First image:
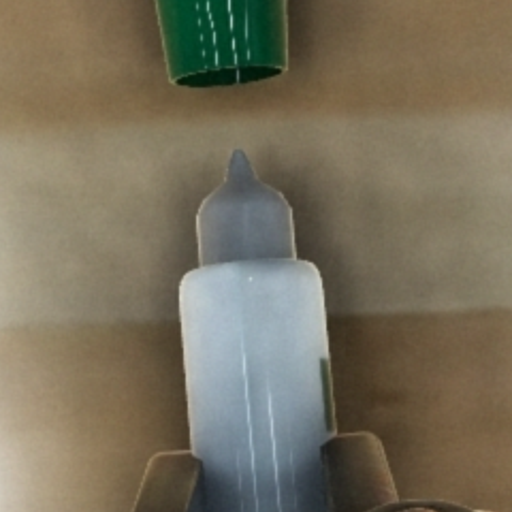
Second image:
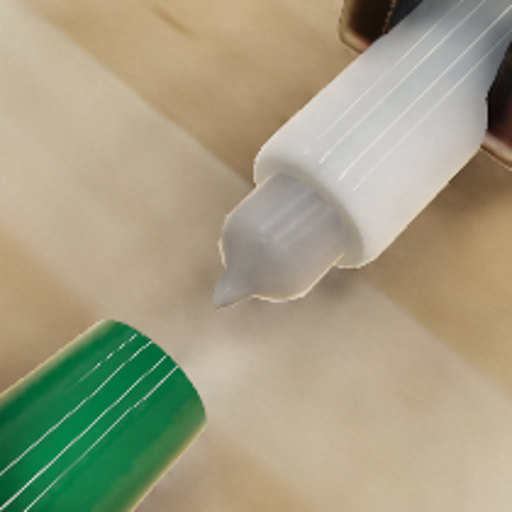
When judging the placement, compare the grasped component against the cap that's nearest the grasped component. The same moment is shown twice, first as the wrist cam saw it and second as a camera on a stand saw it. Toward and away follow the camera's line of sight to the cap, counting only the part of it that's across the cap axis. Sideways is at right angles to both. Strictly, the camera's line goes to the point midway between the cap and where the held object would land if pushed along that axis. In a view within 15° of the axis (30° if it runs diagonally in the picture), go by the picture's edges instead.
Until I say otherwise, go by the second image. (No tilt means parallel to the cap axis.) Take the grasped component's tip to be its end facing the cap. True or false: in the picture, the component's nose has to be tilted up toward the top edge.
True
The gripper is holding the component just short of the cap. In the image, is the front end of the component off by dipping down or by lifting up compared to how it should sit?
down
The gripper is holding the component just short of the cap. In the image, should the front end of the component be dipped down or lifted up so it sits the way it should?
up
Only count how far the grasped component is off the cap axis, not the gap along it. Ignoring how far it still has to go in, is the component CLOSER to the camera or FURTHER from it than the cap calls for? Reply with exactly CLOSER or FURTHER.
CLOSER
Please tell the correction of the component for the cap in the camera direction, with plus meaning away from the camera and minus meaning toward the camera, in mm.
+1.5 mm
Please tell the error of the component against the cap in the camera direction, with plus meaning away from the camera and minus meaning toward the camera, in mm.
-1.5 mm
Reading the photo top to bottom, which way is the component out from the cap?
Toward the top
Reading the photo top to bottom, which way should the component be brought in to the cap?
Toward the bottom
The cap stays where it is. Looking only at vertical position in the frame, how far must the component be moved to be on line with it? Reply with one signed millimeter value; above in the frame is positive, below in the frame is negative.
-0.9 mm
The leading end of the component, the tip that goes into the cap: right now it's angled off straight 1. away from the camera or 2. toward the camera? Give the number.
1
